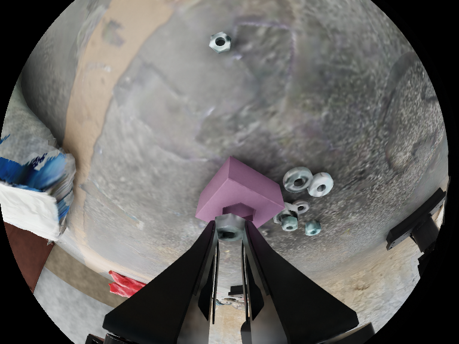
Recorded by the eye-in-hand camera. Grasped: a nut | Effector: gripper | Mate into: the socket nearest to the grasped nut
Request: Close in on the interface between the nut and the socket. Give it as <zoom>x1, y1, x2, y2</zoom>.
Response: <zoom>180, 170, 280, 270</zoom>
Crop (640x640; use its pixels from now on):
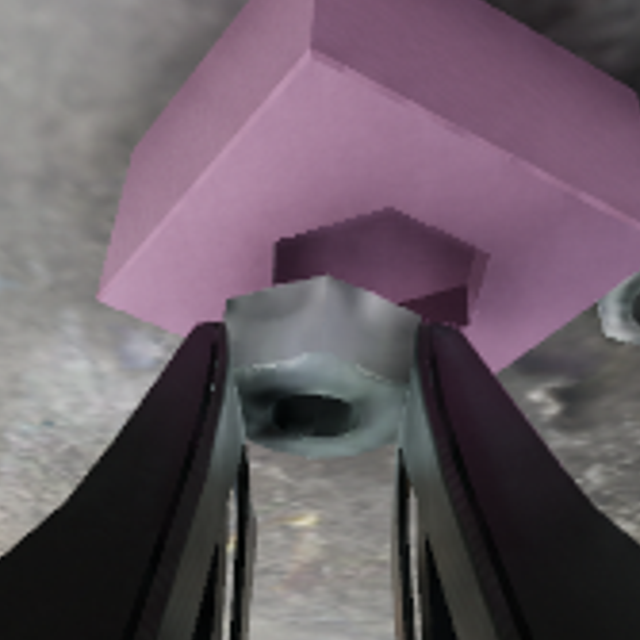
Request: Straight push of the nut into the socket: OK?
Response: No. Shift the nut 5.5 mm right. Then guide it straight in.
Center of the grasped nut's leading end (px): (320, 331)
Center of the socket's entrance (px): (376, 286)
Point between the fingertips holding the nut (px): (316, 377)
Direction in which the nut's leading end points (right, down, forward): [0.06, -0.62, 0.78]
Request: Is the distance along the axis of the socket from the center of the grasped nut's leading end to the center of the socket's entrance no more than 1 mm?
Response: No
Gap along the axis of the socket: 5.8 mm
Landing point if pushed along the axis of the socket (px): (323, 287)
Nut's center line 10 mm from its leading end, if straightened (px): (315, 415)
